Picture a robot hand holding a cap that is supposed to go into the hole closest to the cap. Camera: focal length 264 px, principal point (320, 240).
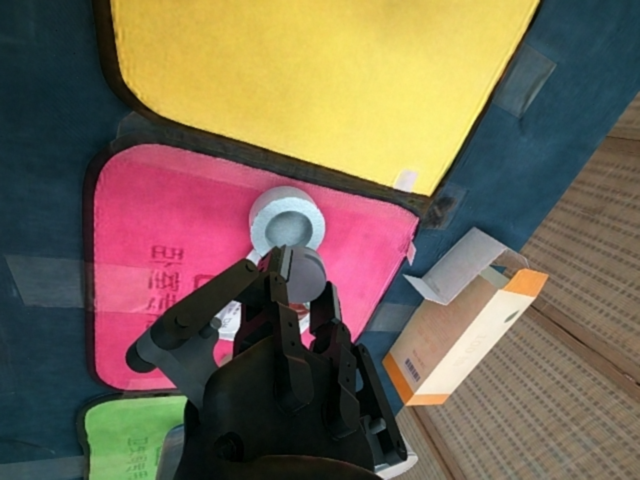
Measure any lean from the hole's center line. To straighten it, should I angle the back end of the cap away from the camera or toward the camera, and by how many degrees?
Away from the camera, 8.7 degrees

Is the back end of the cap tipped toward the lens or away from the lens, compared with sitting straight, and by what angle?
Toward the lens, 8.7°

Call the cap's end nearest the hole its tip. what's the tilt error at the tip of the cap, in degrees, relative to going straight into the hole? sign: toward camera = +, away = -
-8.7°

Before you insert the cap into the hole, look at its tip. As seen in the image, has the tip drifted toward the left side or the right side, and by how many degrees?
The right side, 7.7 degrees

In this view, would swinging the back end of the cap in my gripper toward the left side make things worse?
Yes

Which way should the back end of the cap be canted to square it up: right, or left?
It should be canted right.

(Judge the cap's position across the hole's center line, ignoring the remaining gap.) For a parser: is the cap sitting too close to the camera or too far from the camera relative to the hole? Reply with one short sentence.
It is too far from the camera.
